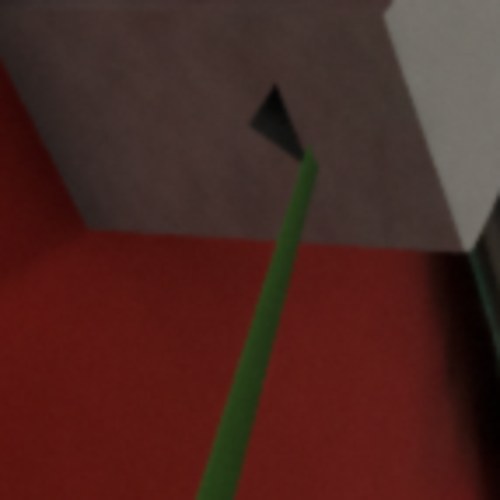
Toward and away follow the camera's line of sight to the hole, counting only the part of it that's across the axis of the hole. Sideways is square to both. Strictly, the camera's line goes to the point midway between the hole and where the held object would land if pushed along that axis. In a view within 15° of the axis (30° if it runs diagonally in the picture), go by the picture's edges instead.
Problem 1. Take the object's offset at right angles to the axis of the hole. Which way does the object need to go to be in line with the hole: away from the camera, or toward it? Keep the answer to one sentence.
It needs to go away from the camera.
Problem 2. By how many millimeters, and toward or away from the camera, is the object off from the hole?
3.7 mm toward the camera.
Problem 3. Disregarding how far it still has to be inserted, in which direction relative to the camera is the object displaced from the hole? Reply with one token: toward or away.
toward
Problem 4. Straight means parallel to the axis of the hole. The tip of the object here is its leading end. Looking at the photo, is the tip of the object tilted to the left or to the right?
To the left.
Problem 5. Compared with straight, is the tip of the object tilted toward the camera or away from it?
The tip is tilted 8° away from the camera.
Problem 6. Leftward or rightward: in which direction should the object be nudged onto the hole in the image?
Leftward
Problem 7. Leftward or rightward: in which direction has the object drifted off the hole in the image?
Rightward
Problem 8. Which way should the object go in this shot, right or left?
It should go left.
